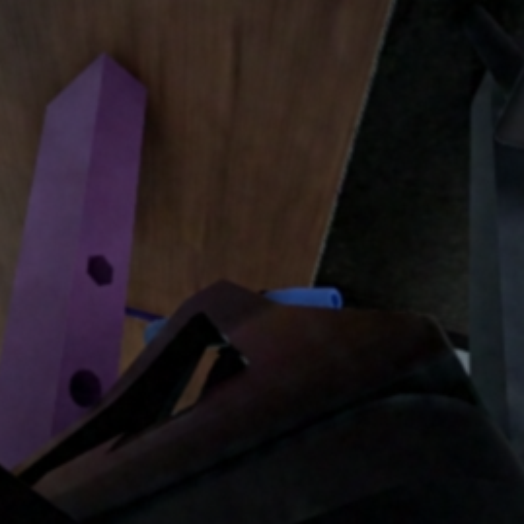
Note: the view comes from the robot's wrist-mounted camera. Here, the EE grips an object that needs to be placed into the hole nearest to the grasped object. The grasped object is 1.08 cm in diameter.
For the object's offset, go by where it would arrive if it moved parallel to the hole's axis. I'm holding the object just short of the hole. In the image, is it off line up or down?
up

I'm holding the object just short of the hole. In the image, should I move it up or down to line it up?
down

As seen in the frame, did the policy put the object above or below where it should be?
Above

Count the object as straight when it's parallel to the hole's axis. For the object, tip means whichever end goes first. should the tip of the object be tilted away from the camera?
no

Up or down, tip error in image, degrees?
Up 3°

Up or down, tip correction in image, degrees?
Down 3°

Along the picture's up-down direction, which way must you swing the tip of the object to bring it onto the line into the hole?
Downward

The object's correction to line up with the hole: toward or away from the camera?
Toward

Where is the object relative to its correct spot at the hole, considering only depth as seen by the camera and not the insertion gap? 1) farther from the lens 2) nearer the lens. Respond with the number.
1
